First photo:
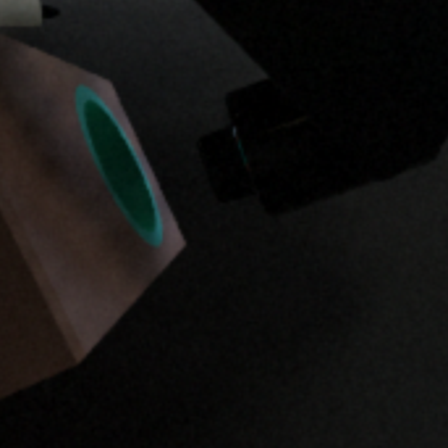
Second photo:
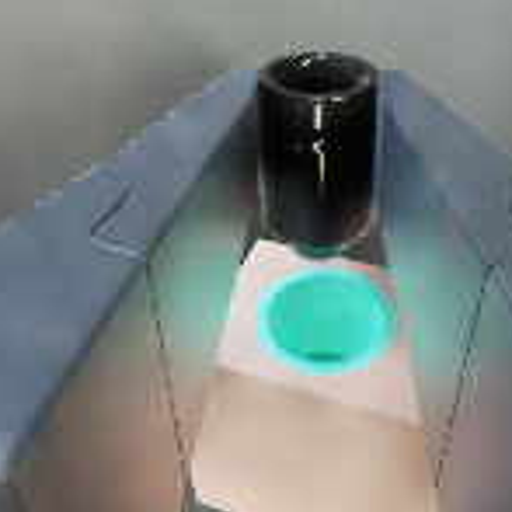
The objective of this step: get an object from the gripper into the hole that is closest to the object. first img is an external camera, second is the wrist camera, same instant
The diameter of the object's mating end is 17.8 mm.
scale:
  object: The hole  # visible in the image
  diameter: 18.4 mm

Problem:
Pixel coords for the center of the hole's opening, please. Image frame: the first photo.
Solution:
[122, 166]
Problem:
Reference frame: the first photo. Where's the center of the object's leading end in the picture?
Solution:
[208, 172]
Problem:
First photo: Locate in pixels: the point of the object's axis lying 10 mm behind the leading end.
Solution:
[278, 147]
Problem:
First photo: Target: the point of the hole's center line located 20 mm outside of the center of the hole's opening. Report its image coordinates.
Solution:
[264, 103]
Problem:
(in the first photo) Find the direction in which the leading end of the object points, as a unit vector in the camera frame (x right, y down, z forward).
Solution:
[-0.94, 0.34, -0.02]
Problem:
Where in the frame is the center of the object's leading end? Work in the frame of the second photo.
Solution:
[318, 244]
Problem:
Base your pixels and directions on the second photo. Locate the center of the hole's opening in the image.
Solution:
[324, 316]
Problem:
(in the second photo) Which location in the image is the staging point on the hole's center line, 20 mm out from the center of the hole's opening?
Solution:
[326, 212]
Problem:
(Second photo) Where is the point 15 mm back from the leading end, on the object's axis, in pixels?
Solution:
[318, 160]
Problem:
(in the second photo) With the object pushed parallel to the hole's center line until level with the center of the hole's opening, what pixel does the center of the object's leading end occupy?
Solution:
[317, 290]
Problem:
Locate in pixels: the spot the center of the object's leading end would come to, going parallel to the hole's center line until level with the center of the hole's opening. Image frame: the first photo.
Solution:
[144, 201]
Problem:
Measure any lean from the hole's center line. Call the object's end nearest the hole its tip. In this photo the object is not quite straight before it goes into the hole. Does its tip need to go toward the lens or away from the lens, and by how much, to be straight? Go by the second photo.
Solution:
Away from the lens, 4.3°
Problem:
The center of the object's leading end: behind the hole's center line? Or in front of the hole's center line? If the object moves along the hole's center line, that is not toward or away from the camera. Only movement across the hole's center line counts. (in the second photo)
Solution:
behind
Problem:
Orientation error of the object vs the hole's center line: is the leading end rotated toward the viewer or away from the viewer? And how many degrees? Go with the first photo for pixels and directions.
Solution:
1.7° toward
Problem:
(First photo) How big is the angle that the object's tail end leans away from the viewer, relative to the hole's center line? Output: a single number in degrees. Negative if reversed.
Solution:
1.7
